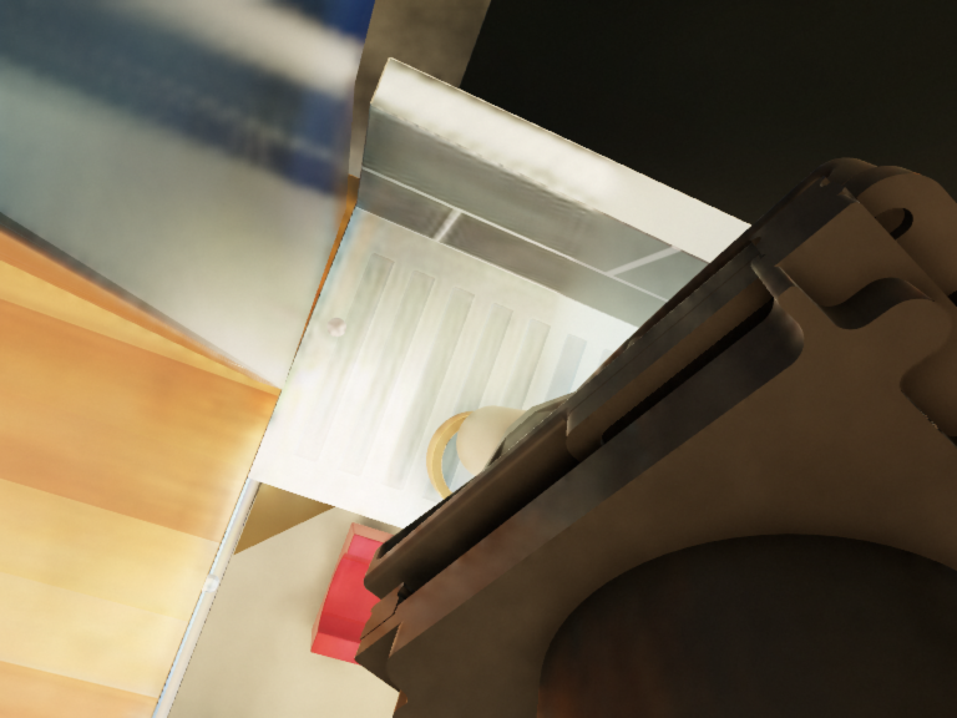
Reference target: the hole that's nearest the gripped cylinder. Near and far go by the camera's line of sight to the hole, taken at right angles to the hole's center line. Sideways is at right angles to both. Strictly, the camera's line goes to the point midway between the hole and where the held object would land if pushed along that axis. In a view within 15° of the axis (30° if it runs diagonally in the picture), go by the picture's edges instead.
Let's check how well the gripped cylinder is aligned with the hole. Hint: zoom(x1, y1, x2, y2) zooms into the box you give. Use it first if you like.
zoom(420, 370, 620, 570)
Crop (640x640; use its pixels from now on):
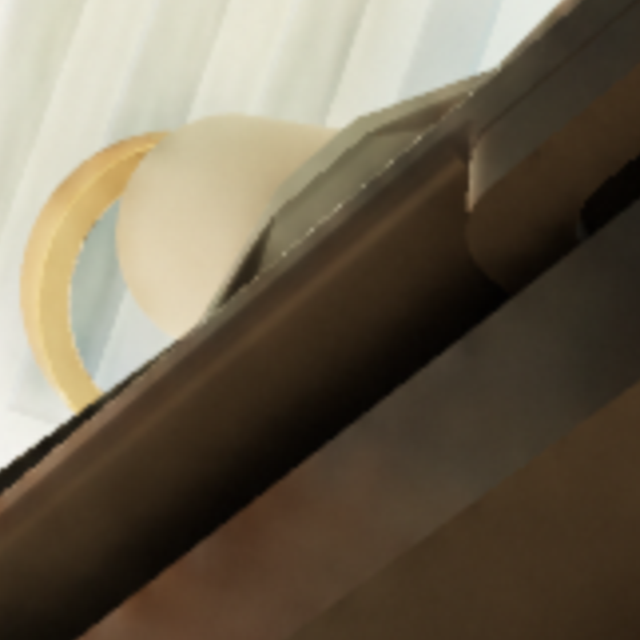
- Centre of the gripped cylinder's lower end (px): (230, 231)
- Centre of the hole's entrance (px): (198, 300)
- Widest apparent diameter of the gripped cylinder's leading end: 239 px
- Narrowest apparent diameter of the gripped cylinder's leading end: 224 px
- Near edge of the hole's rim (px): (83, 244)
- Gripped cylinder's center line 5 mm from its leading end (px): (241, 236)
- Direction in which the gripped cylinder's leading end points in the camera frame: [-0.26, 0.03, 0.97]
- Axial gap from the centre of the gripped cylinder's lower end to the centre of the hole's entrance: 0.001 m
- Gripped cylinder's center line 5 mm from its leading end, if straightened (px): (240, 236)
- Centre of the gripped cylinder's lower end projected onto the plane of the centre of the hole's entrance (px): (227, 230)
